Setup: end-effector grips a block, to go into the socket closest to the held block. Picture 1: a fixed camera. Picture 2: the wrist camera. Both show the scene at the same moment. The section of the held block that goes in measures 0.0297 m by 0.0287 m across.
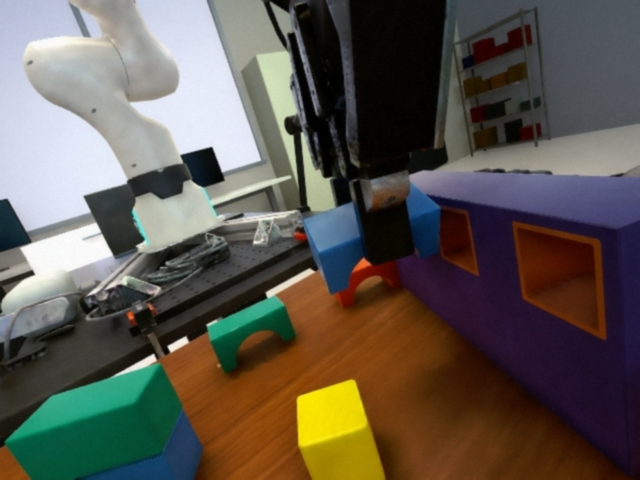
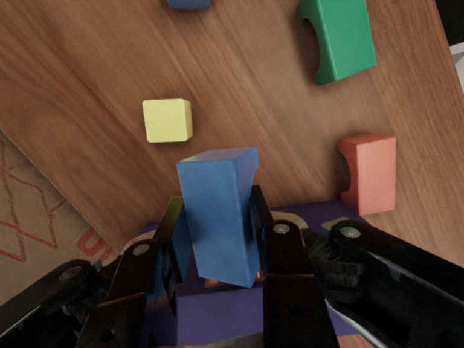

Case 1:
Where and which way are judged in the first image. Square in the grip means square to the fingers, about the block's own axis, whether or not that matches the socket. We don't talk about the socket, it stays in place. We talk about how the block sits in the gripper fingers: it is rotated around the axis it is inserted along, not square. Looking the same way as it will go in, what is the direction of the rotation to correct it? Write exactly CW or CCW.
CCW

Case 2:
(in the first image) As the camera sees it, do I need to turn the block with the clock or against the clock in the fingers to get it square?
against

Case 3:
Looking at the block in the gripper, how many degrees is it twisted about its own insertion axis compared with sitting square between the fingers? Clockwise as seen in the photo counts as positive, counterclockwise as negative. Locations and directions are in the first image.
26°

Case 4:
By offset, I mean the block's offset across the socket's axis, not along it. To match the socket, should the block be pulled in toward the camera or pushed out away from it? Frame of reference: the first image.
Pushed out

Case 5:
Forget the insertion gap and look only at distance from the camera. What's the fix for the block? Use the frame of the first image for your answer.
Move it away from the camera.

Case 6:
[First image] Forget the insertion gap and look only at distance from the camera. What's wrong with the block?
Too close to the camera.

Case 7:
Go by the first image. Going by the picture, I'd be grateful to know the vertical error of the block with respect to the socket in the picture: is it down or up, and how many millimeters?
Up, 15.6 mm

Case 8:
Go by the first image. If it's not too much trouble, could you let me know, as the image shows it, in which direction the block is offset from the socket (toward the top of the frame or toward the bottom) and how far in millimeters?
Toward the top of the frame, 15.6 mm

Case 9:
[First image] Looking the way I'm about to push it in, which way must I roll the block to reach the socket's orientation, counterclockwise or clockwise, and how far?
Counterclockwise, 25°.

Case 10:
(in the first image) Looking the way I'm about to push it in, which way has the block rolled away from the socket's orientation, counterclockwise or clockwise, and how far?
Clockwise, 25°.

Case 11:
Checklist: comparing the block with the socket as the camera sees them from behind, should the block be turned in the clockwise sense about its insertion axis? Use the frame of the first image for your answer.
No
